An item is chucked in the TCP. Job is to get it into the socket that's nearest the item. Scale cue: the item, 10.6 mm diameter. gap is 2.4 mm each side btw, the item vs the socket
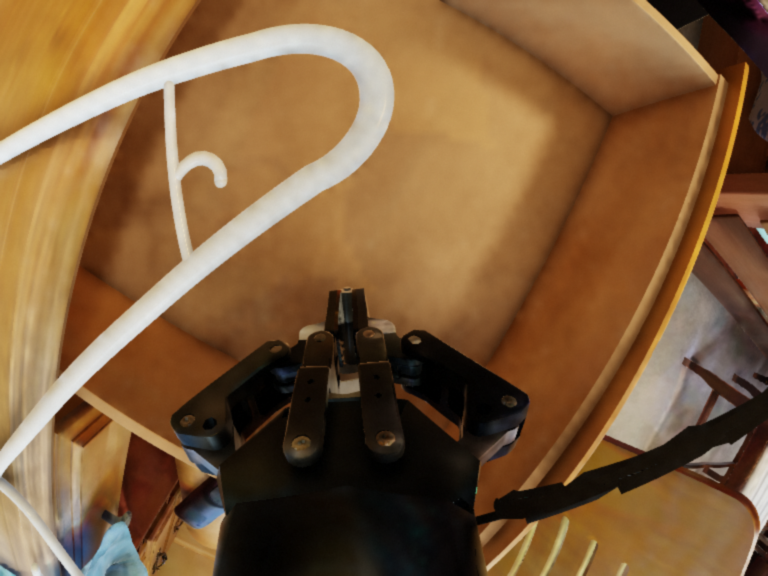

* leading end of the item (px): [353, 361]
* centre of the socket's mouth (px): [349, 368]
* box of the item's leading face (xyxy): [344, 357, 362, 366]
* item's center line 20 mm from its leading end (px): [350, 329]
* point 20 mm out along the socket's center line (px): [346, 334]
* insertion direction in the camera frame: [0.06, 0.98, 0.19]
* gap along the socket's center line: 3 mm
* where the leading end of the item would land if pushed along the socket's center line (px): [353, 366]
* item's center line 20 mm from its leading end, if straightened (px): [350, 328]
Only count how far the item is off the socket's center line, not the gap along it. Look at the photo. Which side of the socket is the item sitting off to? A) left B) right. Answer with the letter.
B
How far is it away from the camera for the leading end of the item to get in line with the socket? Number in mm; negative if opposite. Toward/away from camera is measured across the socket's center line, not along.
-2
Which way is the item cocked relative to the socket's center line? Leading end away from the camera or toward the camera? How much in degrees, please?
6.3° away
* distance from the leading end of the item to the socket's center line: 3 mm
